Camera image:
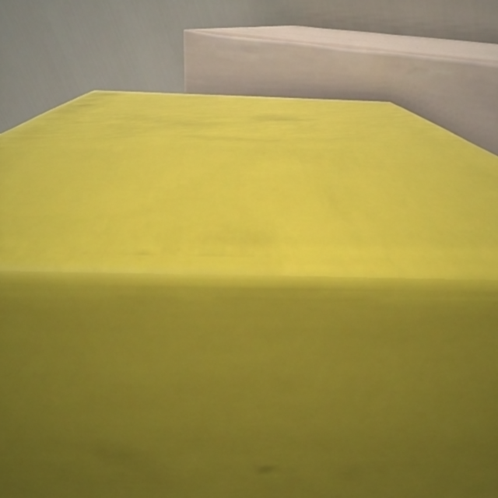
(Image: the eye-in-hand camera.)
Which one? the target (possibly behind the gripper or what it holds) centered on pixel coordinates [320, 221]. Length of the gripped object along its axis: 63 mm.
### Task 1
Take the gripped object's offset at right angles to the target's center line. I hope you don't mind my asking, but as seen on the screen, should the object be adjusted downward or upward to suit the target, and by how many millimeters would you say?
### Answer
Downward, 2.2 mm

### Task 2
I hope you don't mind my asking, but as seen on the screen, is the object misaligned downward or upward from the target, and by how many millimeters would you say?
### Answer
Upward, 2.2 mm

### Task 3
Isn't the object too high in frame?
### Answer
Yes

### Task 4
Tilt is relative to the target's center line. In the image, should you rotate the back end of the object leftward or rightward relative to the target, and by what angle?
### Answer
Leftward, 26°

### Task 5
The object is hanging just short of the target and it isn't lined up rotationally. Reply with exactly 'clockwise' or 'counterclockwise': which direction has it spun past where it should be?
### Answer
counterclockwise

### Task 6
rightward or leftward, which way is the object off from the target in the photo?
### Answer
leftward

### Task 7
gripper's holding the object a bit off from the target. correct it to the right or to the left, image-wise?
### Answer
to the right

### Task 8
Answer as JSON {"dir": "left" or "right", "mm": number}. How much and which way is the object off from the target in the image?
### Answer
{"dir": "left", "mm": 14.5}
